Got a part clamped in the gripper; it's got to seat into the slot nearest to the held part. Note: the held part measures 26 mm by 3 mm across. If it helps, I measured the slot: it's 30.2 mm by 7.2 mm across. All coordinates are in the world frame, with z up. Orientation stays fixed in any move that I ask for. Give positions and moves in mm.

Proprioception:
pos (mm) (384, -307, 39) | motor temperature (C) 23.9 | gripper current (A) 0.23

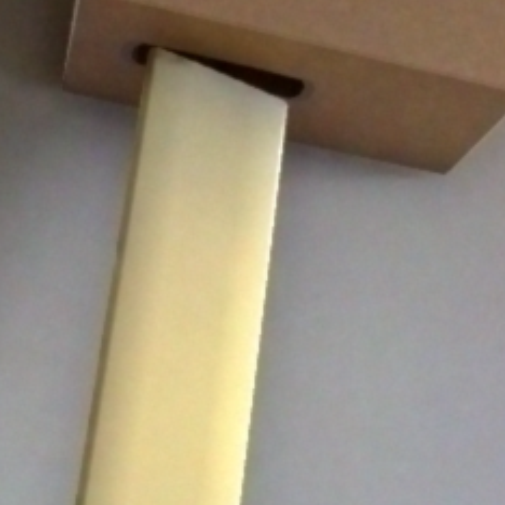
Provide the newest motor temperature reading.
23.9 C
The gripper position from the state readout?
(384, -307, 39)
